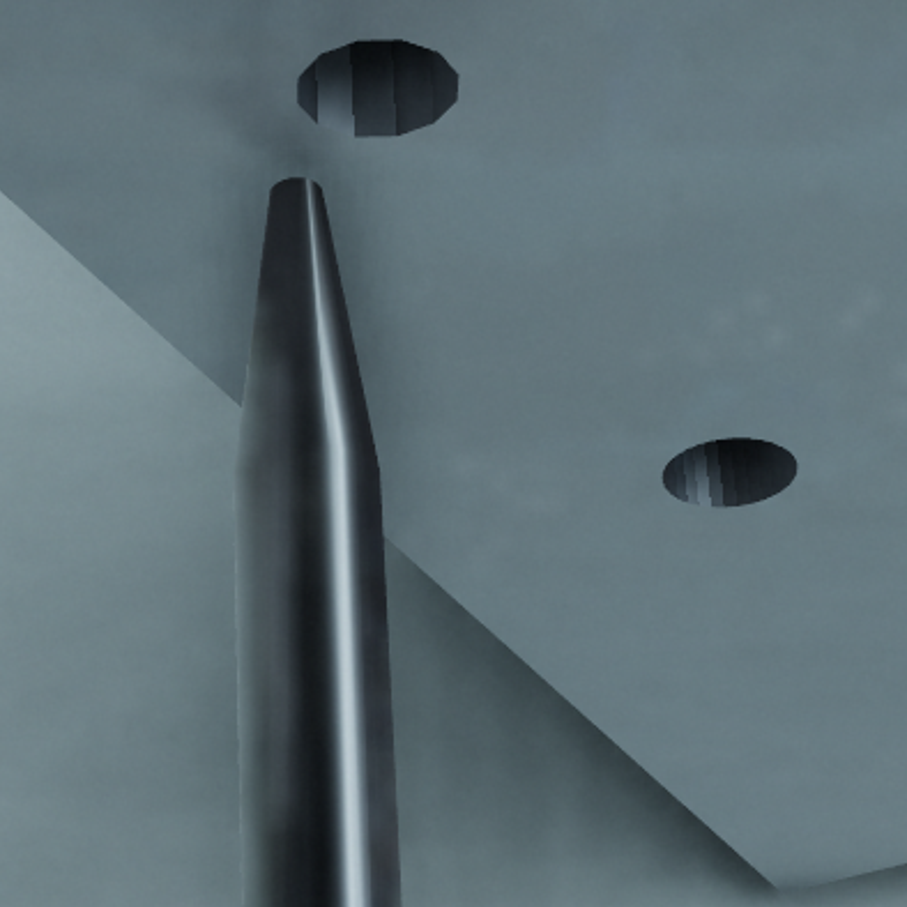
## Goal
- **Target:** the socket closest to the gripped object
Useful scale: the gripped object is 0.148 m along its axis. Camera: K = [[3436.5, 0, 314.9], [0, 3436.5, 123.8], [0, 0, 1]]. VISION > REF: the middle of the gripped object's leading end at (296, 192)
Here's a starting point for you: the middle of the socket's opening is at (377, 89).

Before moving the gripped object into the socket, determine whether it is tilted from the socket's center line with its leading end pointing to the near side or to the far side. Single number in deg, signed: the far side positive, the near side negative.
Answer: -0.1
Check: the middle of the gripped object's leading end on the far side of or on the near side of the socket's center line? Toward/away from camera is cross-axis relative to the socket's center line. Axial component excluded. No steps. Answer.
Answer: Far side
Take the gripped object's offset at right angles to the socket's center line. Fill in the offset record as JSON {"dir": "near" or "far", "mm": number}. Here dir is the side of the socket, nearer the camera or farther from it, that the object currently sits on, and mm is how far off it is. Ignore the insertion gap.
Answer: {"dir": "far", "mm": 3.8}
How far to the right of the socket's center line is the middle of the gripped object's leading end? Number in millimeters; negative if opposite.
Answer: -2.9
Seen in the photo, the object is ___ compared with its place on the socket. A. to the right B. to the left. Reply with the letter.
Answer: B
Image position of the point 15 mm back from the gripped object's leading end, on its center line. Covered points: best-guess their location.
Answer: (309, 587)
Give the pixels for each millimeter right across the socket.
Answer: 30.3
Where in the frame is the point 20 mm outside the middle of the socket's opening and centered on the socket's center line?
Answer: (405, 629)
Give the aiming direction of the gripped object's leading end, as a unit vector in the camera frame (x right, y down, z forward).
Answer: [-0.03, -0.80, 0.59]
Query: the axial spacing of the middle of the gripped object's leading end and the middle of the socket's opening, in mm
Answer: 1.4
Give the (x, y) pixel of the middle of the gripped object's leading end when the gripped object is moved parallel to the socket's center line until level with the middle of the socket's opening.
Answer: (295, 160)
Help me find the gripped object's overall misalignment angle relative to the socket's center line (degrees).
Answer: 0.1
